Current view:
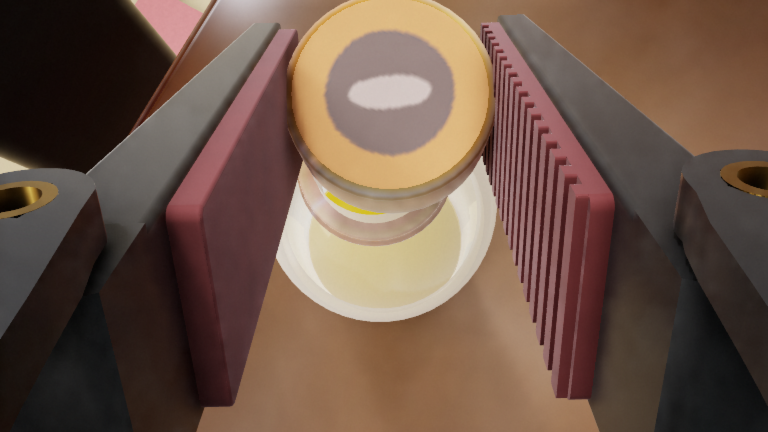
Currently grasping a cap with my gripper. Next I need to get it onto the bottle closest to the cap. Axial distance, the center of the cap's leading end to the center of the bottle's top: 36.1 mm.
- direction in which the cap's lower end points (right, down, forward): [0.03, 0.13, 0.99]
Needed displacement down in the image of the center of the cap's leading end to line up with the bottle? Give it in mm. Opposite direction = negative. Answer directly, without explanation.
-0.2
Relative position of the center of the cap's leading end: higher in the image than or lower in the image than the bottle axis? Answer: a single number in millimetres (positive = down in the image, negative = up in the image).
+0.2
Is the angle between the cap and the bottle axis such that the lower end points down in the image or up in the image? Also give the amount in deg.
up, 1°
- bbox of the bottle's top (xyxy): [298, 89, 450, 238]
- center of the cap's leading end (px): (391, 117)
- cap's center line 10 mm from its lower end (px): (390, 99)
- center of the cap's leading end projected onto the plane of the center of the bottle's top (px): (392, 164)
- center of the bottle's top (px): (374, 163)
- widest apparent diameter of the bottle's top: 154 px
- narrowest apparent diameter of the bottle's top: 148 px
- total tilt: 1°
